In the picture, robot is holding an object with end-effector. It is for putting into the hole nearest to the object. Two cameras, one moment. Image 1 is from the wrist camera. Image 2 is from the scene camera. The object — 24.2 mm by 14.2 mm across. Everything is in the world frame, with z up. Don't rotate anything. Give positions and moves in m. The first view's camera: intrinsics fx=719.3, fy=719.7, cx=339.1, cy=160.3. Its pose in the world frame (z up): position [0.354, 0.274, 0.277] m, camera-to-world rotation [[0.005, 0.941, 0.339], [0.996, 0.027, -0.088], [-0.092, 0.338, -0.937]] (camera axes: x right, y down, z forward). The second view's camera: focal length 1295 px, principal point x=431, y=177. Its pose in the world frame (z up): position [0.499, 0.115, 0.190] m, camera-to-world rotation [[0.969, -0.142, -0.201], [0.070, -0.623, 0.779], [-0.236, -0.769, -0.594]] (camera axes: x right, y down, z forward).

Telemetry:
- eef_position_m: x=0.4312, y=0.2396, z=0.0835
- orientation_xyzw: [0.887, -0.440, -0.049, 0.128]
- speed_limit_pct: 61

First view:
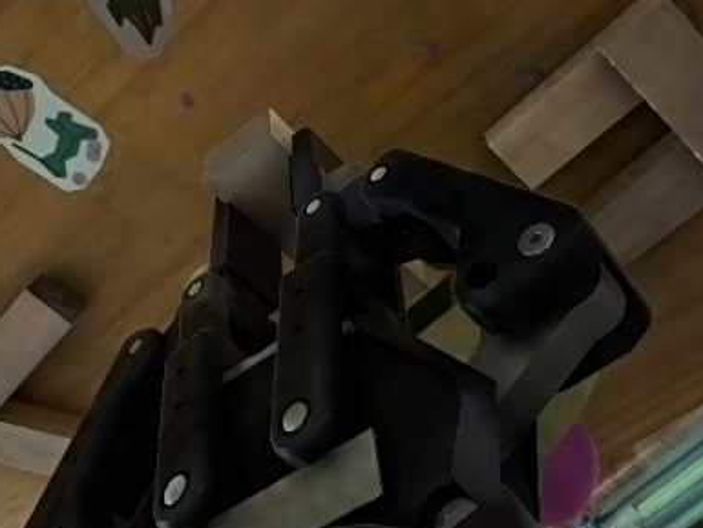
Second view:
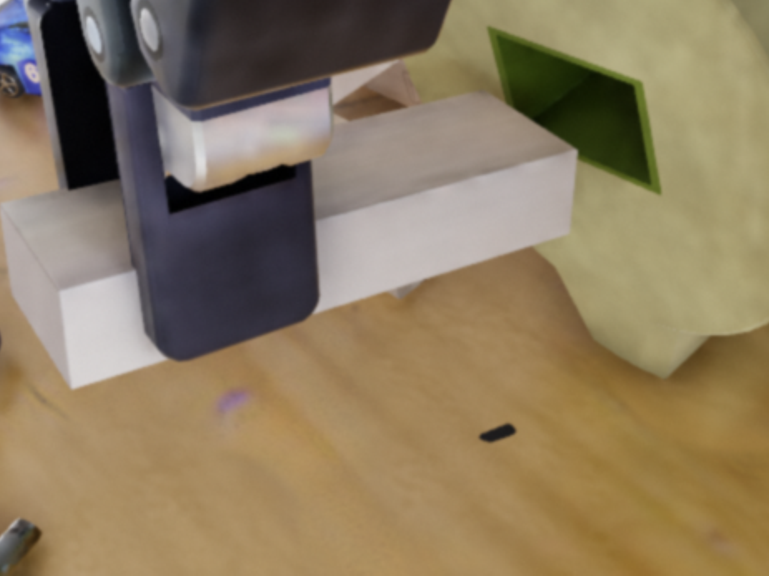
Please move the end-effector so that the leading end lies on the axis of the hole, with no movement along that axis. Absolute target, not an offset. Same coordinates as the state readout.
x=0.4313, y=0.2395, z=0.0861
